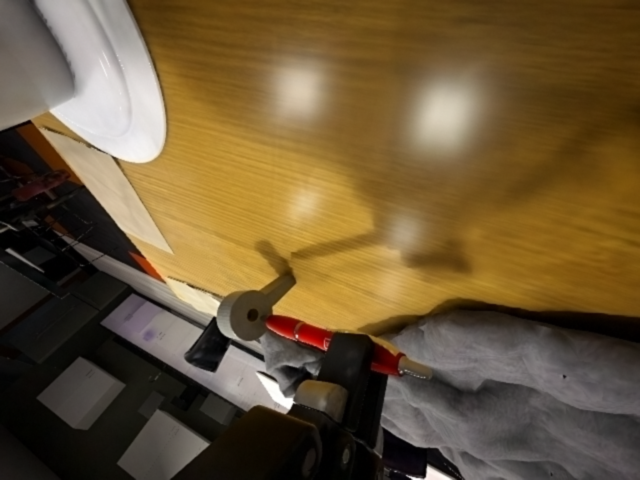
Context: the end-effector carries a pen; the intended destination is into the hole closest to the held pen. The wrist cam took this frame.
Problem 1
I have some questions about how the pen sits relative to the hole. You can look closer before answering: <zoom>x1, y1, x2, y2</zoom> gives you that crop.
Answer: <zoom>220, 280, 320, 380</zoom>
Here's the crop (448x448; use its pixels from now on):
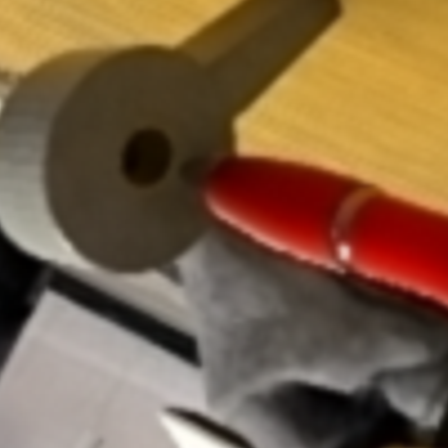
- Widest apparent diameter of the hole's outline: 61 px
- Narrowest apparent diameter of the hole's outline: 49 px
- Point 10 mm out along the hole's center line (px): (177, 159)
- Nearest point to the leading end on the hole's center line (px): (183, 160)
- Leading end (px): (189, 170)
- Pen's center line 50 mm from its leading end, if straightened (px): (377, 188)
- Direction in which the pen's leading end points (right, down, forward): [-0.68, 0.07, 0.73]
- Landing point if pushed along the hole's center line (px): (153, 167)

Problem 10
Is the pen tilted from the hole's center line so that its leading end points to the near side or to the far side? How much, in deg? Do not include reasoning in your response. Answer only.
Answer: Far side, 3°

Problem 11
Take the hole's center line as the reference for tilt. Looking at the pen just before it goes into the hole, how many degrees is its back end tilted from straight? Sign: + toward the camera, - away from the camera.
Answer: +3°

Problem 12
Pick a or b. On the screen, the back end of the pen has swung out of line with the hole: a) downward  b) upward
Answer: a
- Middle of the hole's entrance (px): (147, 157)

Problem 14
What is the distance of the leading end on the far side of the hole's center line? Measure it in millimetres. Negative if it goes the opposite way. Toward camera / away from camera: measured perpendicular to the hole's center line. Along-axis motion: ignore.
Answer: 1.6
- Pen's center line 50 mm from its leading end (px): (357, 227)
